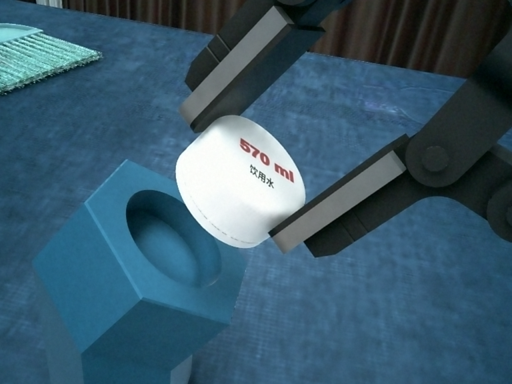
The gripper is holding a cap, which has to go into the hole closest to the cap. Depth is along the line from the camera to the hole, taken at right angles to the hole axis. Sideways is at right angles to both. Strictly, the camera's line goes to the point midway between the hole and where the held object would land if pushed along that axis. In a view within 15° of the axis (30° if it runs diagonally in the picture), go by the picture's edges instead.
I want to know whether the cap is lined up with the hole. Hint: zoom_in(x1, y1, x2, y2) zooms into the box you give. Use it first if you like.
zoom_in(0, 80, 280, 360)
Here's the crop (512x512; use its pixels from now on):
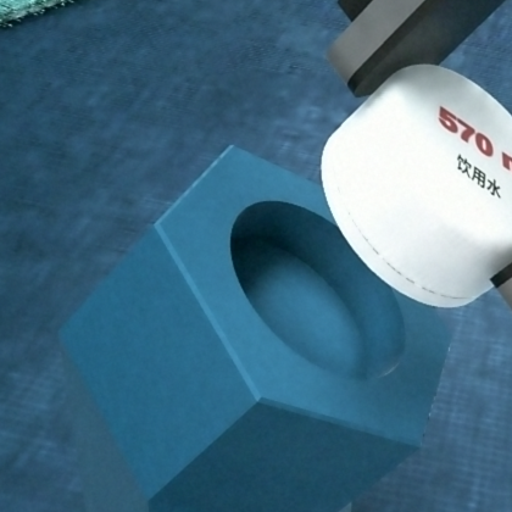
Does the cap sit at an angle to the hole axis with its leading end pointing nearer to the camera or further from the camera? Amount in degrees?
Further, 7°
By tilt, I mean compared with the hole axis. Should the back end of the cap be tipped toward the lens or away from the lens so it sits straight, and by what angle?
Away from the lens, 7°
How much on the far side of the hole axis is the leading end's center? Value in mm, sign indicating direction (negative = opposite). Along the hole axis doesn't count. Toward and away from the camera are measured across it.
-1.7
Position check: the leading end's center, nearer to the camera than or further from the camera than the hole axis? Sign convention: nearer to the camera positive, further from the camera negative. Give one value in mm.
1.7
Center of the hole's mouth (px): (322, 286)
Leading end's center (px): (407, 214)
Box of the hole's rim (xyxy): [230, 200, 405, 379]
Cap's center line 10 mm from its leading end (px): (450, 177)
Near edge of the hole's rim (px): (272, 332)
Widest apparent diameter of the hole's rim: 219 px
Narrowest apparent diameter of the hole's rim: 122 px
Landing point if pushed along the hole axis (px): (321, 294)
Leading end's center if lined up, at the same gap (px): (407, 206)
